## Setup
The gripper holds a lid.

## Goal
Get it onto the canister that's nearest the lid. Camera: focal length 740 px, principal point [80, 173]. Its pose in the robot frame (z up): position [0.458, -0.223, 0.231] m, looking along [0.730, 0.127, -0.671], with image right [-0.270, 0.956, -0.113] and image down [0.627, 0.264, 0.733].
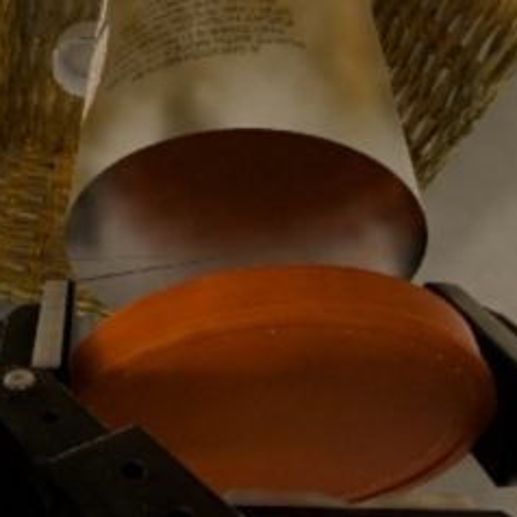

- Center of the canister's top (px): [238, 255]
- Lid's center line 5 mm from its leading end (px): [266, 416]
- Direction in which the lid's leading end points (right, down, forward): [0.00, -0.69, 0.72]
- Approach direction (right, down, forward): [0.11, -0.73, 0.67]
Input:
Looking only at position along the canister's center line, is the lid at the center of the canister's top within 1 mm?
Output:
No
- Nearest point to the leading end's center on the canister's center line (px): [242, 371]
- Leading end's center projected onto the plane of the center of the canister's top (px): [255, 276]
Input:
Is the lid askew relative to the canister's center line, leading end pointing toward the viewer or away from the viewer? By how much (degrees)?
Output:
3° away
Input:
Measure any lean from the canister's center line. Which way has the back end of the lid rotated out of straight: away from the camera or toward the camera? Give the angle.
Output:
Toward the camera, 3°
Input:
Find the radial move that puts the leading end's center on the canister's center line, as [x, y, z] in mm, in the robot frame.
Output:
[-5.6, -6.5, 0.0]
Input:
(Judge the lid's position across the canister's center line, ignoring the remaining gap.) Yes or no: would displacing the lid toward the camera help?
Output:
Yes
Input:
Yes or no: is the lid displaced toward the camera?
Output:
No
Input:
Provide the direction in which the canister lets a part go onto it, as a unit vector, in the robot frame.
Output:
[0.00, 0.00, -1.00]
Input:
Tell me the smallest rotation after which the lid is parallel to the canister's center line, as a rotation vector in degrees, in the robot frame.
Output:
[5, 5, 0]
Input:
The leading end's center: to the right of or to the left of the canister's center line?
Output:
Right
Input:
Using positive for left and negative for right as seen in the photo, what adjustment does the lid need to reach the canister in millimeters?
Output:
+3.3 mm
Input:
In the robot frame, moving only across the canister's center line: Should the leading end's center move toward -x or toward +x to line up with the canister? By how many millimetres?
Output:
5.6 mm -x
